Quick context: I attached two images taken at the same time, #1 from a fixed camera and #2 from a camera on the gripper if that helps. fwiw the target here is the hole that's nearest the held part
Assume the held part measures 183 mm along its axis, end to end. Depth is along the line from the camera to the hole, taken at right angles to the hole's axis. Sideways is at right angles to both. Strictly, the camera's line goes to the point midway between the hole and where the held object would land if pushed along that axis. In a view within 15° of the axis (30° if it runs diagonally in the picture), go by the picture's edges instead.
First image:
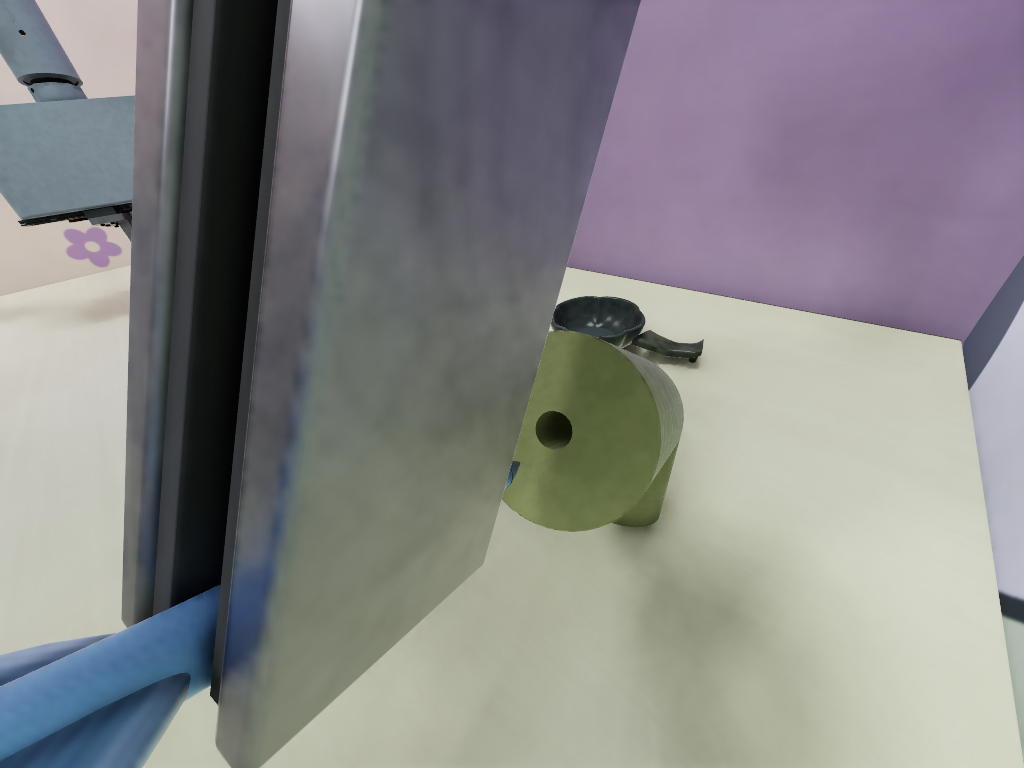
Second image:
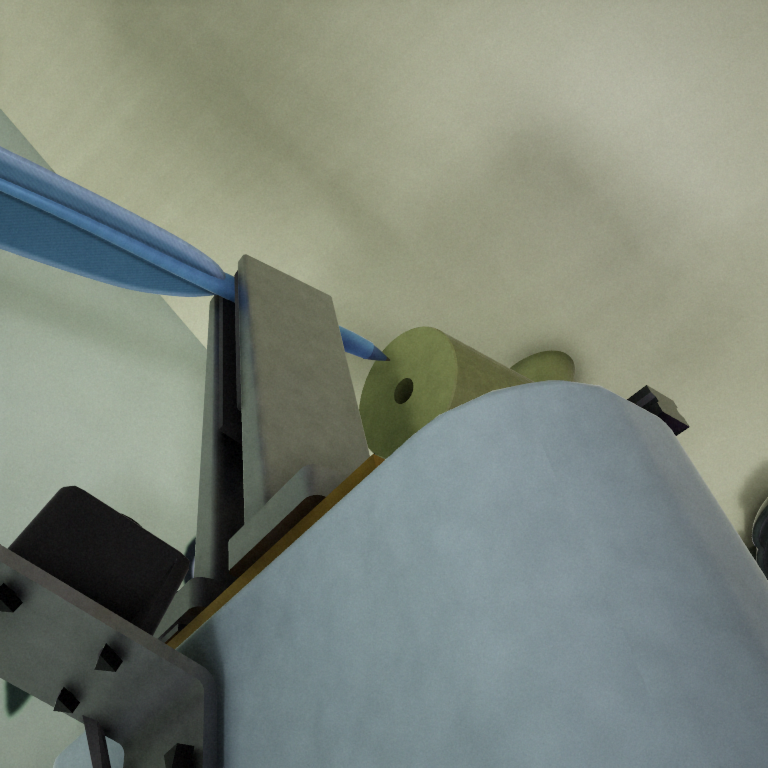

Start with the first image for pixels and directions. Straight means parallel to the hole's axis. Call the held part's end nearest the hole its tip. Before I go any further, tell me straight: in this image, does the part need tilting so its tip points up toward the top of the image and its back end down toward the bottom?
No
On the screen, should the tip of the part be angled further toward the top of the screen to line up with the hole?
No
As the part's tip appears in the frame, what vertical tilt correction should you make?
Tip tilted down
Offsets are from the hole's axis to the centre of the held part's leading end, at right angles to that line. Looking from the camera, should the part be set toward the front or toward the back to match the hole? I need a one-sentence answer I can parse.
It should be set toward the front.
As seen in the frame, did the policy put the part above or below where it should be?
Below
